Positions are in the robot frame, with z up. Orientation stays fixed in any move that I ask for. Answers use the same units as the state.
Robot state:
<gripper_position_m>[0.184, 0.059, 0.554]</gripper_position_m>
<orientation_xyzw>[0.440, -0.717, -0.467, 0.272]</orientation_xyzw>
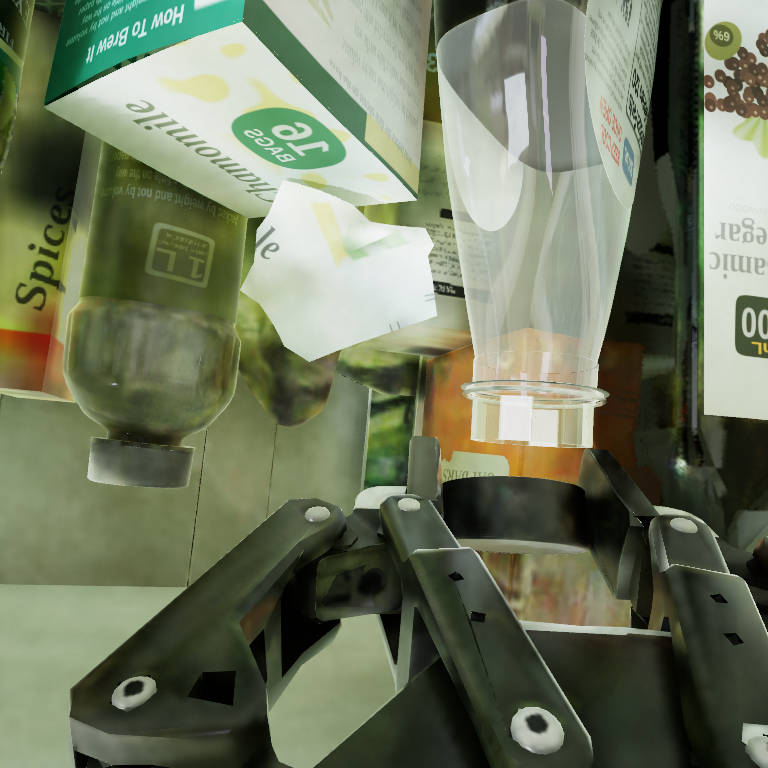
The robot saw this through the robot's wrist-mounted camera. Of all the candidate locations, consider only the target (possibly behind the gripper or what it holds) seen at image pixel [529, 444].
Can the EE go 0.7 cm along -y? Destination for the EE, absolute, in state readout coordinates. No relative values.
[0.184, 0.052, 0.554]
